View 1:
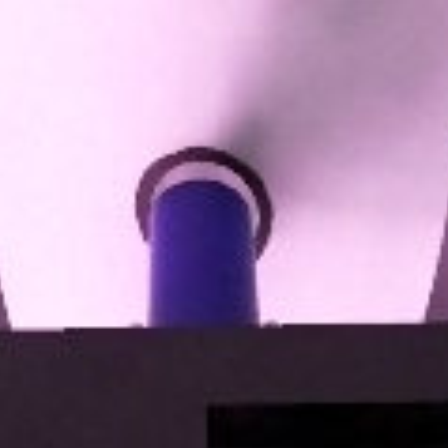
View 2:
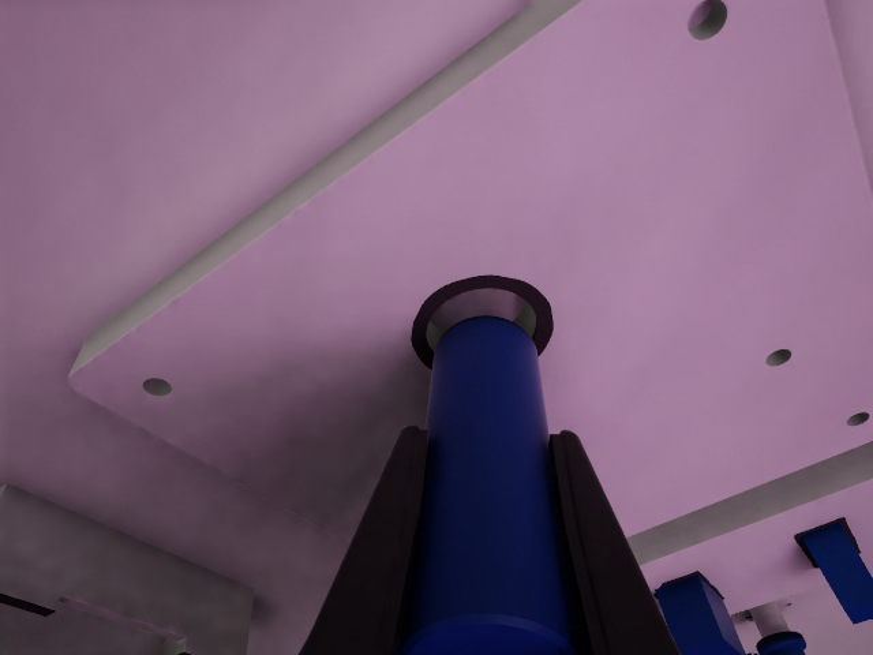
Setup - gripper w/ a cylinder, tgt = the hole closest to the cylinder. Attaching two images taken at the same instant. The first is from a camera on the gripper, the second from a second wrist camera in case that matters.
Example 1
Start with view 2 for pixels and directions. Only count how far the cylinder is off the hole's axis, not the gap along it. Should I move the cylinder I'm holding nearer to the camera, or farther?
I should move it nearer.
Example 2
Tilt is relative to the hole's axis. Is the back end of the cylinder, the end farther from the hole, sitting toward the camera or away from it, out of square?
Toward the camera
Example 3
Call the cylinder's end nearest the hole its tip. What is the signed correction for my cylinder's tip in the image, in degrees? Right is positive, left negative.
-6°
